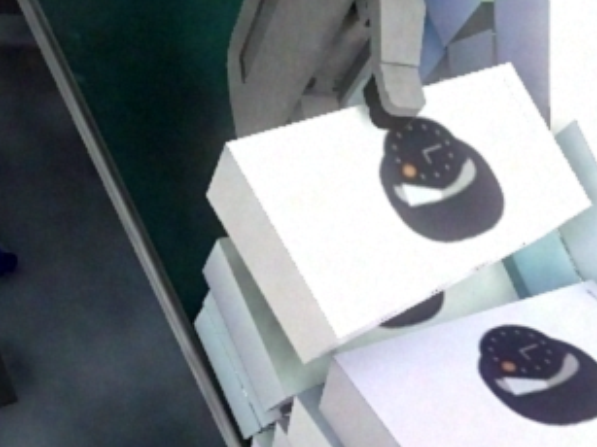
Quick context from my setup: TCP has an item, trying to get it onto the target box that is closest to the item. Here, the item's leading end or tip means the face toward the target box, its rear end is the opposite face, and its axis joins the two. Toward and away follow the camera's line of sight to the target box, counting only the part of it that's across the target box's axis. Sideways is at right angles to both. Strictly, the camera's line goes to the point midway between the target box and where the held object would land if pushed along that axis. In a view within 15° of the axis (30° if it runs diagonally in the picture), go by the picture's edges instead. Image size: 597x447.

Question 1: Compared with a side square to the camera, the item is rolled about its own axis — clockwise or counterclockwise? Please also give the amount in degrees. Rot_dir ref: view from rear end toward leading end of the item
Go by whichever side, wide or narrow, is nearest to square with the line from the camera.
16° clockwise
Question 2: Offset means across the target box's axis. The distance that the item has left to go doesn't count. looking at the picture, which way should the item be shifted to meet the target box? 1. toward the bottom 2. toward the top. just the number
1
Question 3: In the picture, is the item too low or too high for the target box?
It's too high in the picture.
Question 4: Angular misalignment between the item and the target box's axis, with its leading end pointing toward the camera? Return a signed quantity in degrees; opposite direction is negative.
-1
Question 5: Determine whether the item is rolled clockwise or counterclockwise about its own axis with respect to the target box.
counterclockwise
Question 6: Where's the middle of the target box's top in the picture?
(388, 275)
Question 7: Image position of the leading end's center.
(396, 220)
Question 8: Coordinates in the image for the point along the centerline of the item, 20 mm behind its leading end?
(419, 196)
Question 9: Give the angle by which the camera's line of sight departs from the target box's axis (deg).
40
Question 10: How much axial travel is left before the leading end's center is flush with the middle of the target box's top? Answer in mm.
28 mm
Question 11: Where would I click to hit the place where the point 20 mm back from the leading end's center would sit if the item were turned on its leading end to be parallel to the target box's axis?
(420, 196)
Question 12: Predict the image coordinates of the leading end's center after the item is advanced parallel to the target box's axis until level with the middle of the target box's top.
(367, 247)
